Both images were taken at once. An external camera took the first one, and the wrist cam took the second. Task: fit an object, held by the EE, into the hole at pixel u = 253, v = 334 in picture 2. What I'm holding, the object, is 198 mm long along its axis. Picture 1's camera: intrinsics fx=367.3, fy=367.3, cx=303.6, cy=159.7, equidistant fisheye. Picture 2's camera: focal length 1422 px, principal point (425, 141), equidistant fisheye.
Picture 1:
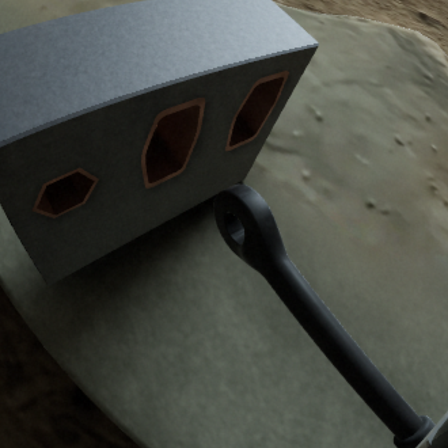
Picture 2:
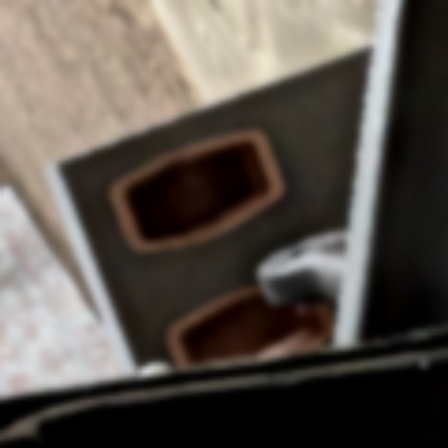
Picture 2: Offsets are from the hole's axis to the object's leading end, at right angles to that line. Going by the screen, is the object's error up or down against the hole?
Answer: The error is up on the screen.
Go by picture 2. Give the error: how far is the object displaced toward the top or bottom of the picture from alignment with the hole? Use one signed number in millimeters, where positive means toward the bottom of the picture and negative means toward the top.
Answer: -12 mm
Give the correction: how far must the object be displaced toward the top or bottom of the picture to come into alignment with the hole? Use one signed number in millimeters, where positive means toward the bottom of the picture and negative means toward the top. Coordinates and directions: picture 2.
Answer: +12 mm
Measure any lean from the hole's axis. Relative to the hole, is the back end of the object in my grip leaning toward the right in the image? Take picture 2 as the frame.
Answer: Yes
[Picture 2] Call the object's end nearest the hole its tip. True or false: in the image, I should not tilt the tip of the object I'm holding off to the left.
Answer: True
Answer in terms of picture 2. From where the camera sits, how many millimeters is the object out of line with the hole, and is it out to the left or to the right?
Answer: 5 mm, to the right
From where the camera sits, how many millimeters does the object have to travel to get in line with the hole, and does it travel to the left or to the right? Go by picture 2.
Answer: 5 mm, to the left
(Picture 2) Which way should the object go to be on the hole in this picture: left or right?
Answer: left
